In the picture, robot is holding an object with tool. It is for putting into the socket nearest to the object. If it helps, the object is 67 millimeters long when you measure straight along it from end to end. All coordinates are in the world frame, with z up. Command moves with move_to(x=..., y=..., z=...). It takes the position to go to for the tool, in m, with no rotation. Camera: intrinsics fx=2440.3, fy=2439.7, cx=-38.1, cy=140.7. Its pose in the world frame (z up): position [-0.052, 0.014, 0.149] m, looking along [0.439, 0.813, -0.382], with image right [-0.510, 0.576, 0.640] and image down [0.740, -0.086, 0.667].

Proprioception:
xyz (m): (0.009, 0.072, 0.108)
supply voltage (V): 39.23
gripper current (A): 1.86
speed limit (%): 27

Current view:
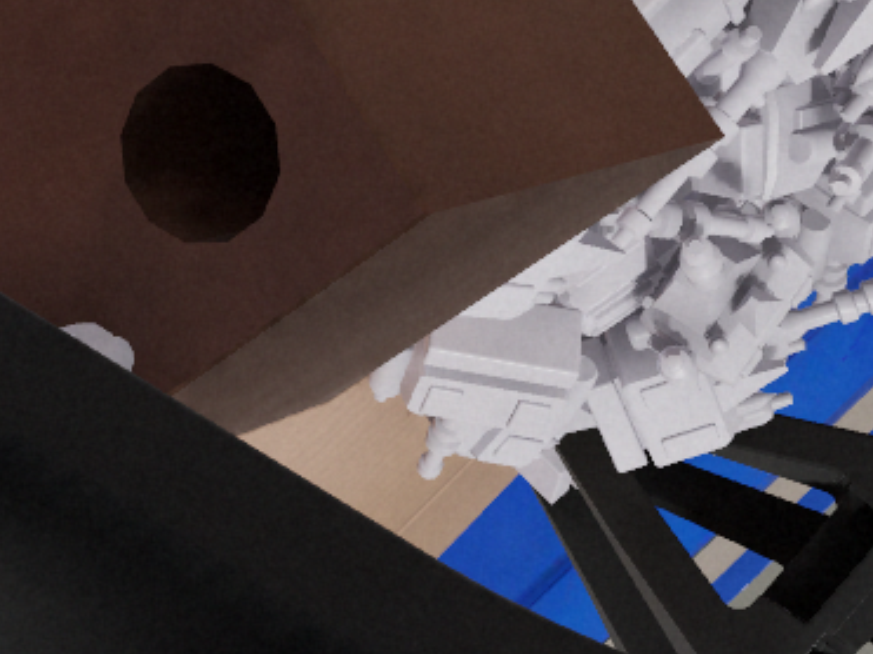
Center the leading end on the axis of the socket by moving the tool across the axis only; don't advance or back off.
move_to(x=0.002, y=0.072, z=0.101)

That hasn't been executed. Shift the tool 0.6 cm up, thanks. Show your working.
Now at (0.009, 0.072, 0.108)
Move by (0.000, 0.000, 0.006)
x: 0.009 + 0.000 = 0.009
y: 0.072 + 0.000 = 0.072
z: 0.108 + 0.006 = 0.114
Answer: move_to(x=0.009, y=0.072, z=0.114)
